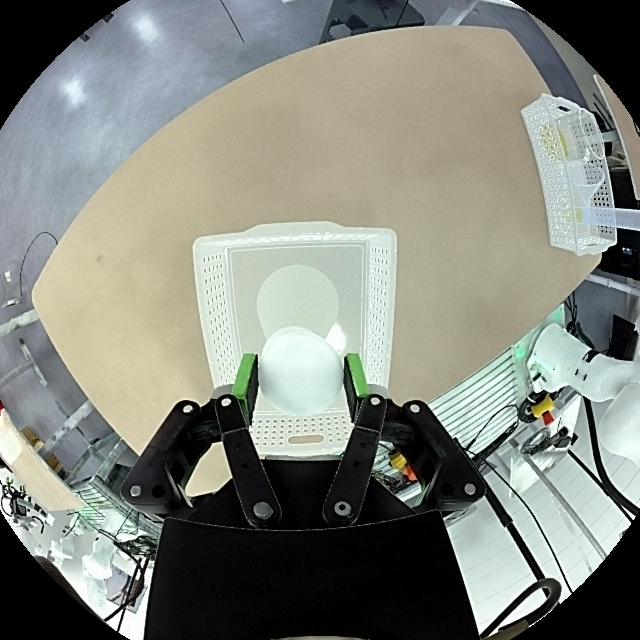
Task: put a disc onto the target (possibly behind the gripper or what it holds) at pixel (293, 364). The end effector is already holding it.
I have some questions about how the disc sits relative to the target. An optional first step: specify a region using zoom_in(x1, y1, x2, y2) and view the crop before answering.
zoom_in(220, 270, 370, 420)
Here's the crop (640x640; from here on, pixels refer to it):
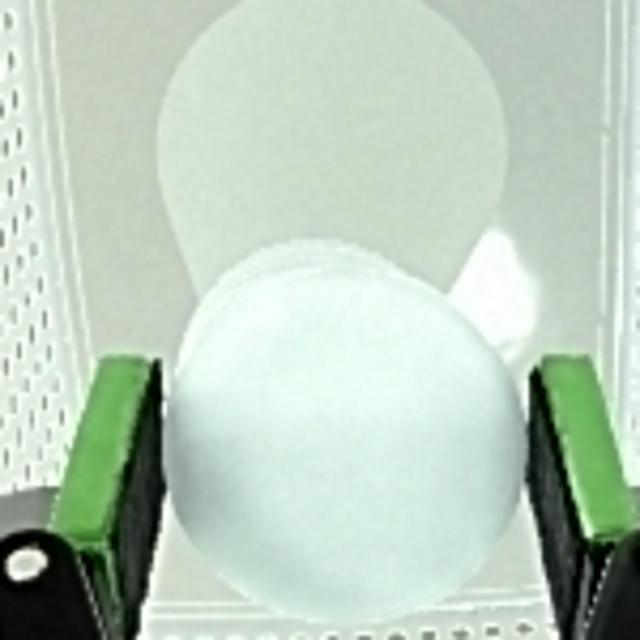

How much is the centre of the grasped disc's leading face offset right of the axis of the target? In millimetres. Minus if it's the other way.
5.0

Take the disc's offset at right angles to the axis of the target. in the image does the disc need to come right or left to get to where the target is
left

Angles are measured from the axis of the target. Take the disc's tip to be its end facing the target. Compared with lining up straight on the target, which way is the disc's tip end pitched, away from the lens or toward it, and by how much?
Away from the lens, 17°

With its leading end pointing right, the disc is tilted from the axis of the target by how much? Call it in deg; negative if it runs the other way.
1

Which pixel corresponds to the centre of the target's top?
(314, 402)

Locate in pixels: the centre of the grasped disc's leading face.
(345, 436)

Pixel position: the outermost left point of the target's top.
(172, 395)

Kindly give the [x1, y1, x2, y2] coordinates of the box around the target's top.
[174, 270, 454, 519]

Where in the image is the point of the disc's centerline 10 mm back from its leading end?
(344, 450)

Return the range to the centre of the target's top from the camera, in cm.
17.7 cm

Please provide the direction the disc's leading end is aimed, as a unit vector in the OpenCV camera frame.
[-0.07, 0.00, 1.00]

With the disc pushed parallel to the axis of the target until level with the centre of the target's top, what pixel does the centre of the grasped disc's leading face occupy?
(345, 405)

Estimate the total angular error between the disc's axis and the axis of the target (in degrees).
18
